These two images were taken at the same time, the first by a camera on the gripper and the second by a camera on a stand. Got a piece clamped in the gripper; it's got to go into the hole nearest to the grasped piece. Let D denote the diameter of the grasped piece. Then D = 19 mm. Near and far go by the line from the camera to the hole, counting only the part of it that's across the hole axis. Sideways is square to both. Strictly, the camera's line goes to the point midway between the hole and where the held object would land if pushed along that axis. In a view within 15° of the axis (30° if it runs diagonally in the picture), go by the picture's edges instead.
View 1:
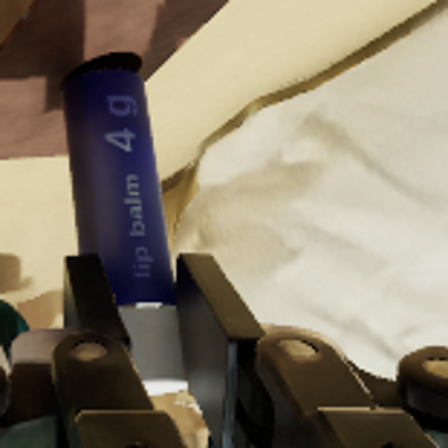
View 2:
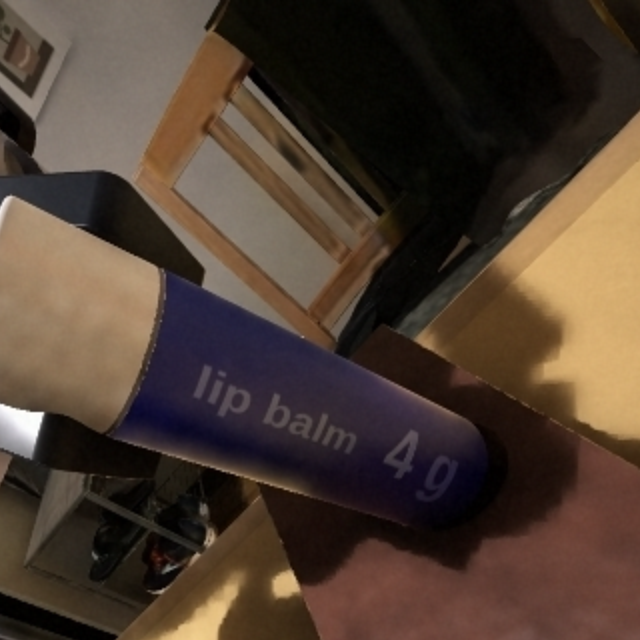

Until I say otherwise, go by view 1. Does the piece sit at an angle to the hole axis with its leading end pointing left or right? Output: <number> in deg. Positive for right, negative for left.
13
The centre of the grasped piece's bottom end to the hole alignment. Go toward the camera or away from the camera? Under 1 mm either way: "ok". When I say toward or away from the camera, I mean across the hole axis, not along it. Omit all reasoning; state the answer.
ok
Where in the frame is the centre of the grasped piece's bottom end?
(102, 87)
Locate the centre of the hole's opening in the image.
(100, 76)
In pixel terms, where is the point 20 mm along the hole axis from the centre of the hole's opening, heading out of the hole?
(131, 152)
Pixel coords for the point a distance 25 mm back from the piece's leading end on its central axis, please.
(115, 189)
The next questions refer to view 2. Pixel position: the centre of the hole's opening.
(440, 475)
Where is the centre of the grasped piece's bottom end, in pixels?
(428, 470)
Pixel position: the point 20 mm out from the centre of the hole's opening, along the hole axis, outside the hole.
(364, 412)
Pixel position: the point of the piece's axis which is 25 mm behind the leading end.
(311, 425)
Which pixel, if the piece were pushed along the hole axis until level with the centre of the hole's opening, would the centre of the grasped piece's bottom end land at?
(438, 478)
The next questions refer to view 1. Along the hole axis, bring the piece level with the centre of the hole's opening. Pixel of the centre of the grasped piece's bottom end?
(98, 76)
